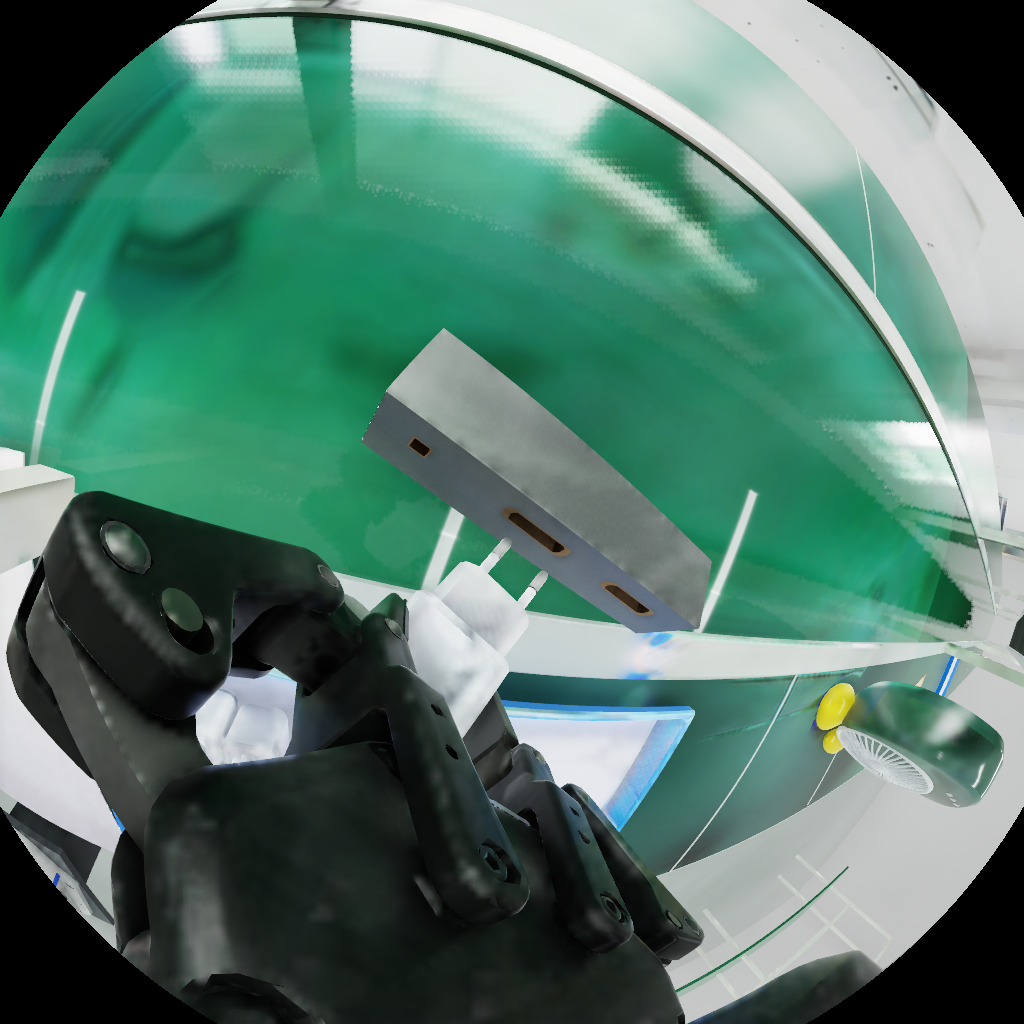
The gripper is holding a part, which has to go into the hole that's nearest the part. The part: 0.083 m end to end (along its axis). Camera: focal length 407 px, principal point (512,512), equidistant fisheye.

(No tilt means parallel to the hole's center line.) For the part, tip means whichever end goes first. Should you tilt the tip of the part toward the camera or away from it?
toward
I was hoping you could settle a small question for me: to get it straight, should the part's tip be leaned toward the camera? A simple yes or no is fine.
Yes
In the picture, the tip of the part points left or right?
right
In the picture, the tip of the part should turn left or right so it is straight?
left
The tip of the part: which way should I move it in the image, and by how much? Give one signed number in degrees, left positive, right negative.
14°
